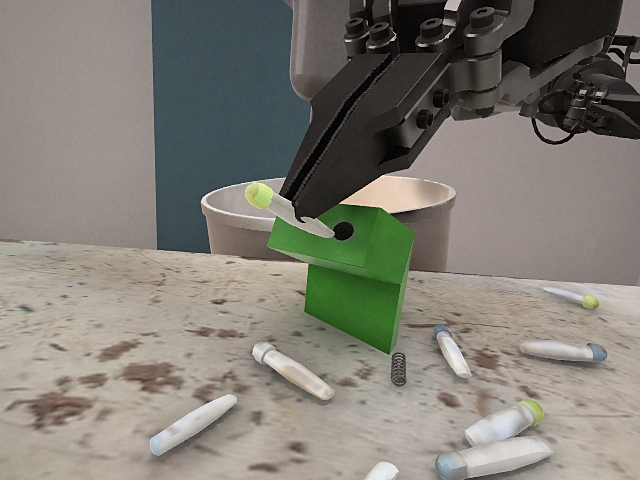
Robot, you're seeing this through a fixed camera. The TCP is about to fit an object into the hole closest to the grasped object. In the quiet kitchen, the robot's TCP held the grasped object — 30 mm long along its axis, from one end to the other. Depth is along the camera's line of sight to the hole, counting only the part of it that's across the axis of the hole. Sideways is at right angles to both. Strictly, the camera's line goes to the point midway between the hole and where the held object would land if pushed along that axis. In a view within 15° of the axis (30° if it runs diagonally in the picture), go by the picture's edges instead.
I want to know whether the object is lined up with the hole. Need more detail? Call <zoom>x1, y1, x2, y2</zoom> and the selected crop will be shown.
<zoom>240, 150, 390, 300</zoom>
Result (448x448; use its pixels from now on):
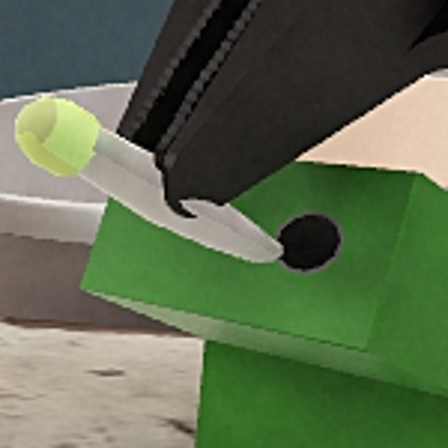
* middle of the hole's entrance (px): (307, 242)
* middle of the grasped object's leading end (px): (265, 253)
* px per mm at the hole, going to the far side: 8.0
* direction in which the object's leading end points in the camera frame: [0.63, 0.35, 0.70]
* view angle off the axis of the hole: 39°
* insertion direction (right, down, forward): [0.59, 0.29, 0.75]
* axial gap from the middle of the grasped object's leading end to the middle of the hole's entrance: 3.7 mm
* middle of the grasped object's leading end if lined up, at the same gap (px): (285, 230)
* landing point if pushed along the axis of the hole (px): (287, 265)
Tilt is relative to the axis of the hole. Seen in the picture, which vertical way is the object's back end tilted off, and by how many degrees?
Up, 2°
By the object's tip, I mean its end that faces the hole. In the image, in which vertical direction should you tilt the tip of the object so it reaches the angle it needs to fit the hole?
Up
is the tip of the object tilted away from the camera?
no
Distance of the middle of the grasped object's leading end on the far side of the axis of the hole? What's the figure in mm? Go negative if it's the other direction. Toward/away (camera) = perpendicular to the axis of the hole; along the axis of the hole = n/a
0.9
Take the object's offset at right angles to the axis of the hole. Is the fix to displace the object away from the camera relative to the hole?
No
